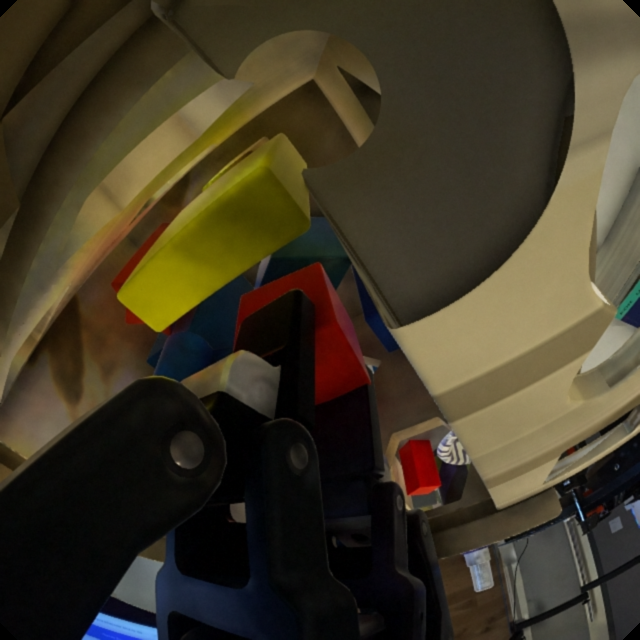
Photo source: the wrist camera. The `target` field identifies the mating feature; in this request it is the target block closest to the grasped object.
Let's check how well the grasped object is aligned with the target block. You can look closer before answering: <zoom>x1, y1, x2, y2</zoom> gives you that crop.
<zoom>190, 210, 380, 400</zoom>
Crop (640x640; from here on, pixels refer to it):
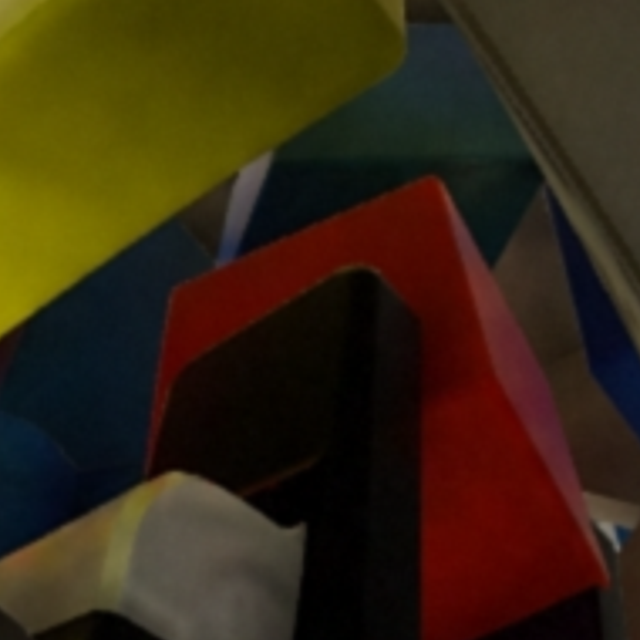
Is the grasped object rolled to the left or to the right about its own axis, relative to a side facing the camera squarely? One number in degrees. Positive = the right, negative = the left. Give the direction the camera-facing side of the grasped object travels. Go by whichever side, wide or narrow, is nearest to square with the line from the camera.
-28.5
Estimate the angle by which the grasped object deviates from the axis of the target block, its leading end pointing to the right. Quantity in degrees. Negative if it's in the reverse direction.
0.7
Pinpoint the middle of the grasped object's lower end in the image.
(363, 335)
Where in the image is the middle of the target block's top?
(364, 266)
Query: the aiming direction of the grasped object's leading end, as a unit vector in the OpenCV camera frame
[-0.04, -0.66, 0.75]
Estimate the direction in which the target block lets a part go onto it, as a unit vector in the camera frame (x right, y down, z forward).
[-0.05, -0.66, 0.75]
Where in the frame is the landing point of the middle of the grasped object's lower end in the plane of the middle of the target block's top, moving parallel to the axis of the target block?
(364, 263)
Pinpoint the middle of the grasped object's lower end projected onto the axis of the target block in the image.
(364, 337)
